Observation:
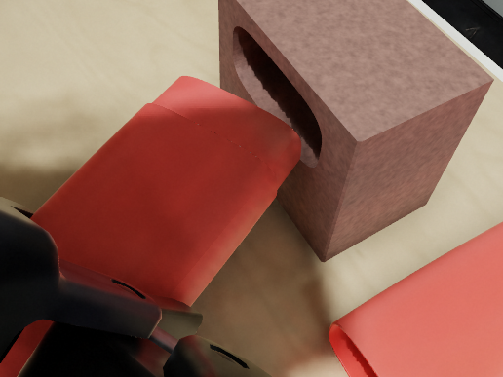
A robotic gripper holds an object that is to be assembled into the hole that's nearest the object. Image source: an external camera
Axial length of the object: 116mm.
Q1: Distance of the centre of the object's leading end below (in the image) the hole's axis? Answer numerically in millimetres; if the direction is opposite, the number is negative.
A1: +2.3

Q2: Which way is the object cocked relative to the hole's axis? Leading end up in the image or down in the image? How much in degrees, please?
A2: up, 22 degrees

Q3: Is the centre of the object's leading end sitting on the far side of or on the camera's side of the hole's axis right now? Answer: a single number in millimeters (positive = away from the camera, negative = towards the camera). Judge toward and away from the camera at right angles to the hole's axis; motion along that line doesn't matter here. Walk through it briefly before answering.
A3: Leading end at (239, 117), hole at (273, 95)
Gap along the axis ≈ 9.2 mm
Pushed straight in, it lands at (268, 106)
Its miss has a component of 8.9 px away from the camera
Scale that way ≈ 1.4 px/mm
Offset = 8.9 / 1.4 = 6.4 mm
=> +6.4

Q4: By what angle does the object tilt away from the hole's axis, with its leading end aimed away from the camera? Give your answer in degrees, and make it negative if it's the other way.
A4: +14

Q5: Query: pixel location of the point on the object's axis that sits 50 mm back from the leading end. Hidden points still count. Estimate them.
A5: (112, 258)

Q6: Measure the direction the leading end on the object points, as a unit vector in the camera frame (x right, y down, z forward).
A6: [0.50, -0.68, 0.53]

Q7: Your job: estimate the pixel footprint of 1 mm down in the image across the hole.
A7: 3.7

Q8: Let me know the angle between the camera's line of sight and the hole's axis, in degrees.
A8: 67 degrees

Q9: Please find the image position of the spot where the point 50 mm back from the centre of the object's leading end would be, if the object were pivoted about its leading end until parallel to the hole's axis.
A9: (54, 191)
